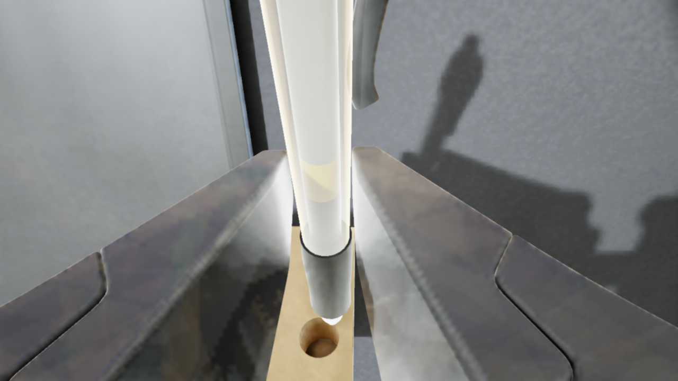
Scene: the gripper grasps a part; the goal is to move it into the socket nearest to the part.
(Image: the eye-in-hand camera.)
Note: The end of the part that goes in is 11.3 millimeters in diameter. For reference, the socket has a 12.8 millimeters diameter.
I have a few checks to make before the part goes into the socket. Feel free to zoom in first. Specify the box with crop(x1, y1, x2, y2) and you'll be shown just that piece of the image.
crop(260, 231, 410, 381)
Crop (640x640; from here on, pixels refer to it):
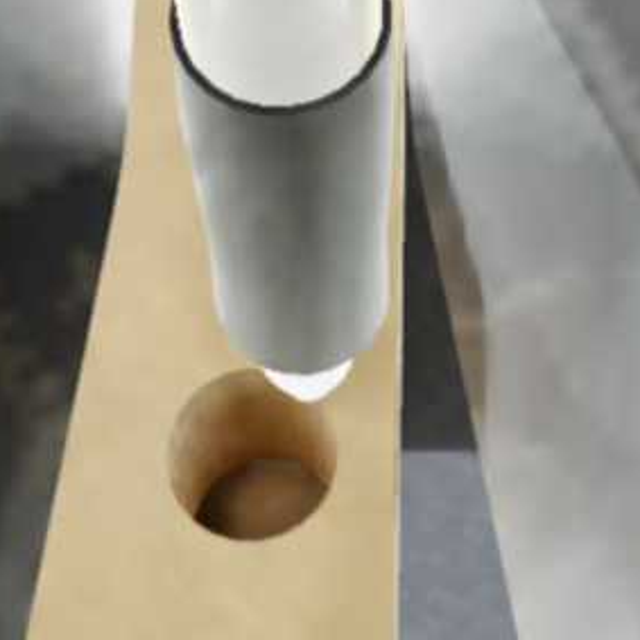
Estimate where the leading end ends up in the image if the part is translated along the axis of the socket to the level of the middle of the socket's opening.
(311, 406)
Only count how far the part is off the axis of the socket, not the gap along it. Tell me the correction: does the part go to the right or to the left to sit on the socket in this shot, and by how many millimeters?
To the left, 5.0 millimeters
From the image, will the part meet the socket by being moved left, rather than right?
Yes
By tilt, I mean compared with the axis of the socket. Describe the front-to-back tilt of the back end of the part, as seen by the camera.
Leaning toward the camera
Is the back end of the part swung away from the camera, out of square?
No
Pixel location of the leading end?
(308, 376)
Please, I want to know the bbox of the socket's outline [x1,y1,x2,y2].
[165, 368, 337, 541]
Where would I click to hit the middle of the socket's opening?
(251, 452)
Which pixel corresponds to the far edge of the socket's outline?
(240, 369)
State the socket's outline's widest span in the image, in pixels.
176 px
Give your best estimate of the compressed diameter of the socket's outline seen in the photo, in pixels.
169 px
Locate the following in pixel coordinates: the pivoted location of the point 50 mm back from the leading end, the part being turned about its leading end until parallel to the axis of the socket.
(268, 11)
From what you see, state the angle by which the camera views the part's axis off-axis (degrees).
17.7 degrees
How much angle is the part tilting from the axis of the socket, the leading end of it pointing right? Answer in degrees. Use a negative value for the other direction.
-0.3
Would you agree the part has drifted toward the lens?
No
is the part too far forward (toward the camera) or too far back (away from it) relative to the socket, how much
too far back, 2.7 mm
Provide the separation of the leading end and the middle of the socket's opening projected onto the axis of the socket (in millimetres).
6.0 mm
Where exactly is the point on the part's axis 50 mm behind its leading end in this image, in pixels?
(282, 62)
